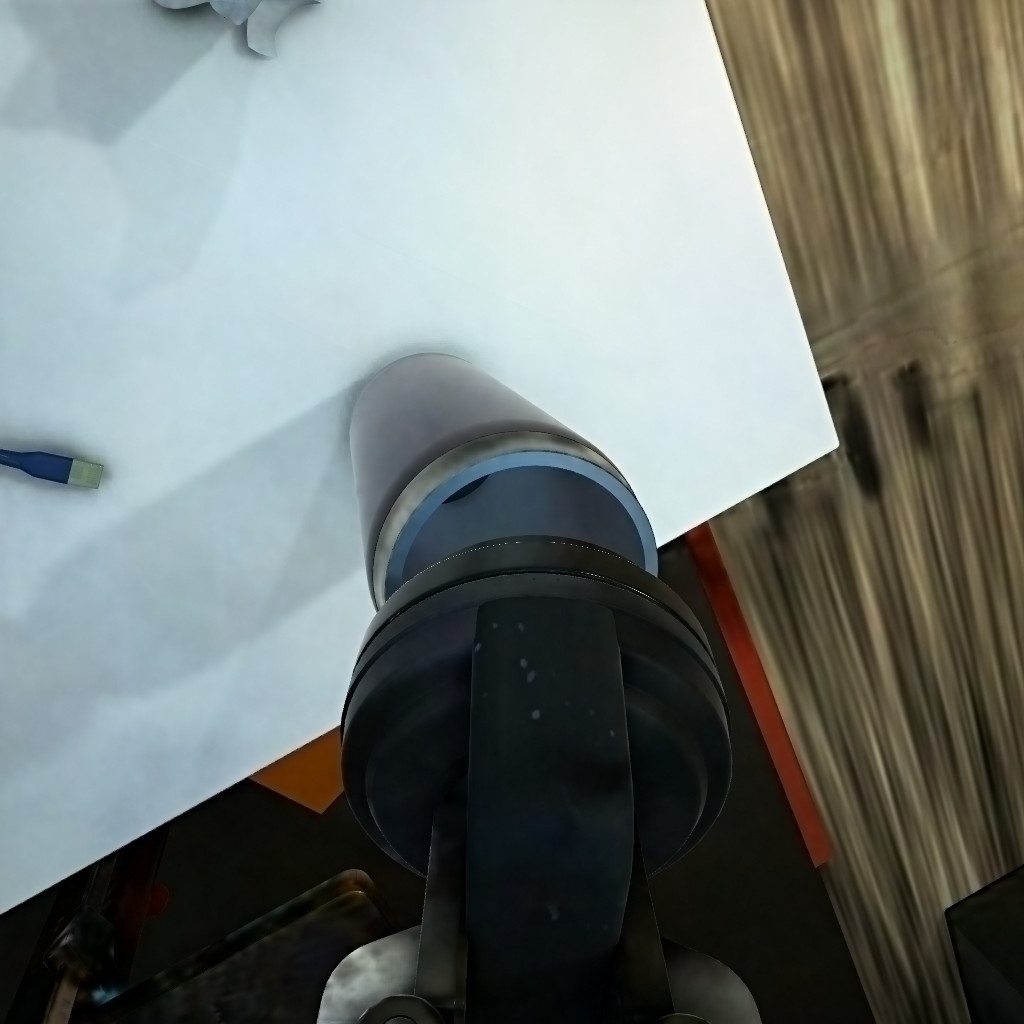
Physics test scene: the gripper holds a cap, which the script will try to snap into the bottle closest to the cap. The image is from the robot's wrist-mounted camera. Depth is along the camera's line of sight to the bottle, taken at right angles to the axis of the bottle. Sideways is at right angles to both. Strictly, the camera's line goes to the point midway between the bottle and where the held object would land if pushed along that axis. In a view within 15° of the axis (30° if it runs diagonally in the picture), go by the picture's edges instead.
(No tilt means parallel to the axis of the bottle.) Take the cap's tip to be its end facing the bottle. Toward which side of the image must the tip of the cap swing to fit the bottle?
Left
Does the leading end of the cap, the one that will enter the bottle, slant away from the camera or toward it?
toward
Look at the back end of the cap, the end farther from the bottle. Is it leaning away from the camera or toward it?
Away
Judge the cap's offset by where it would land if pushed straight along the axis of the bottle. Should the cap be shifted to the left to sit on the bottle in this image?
No
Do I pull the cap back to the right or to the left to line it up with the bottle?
right
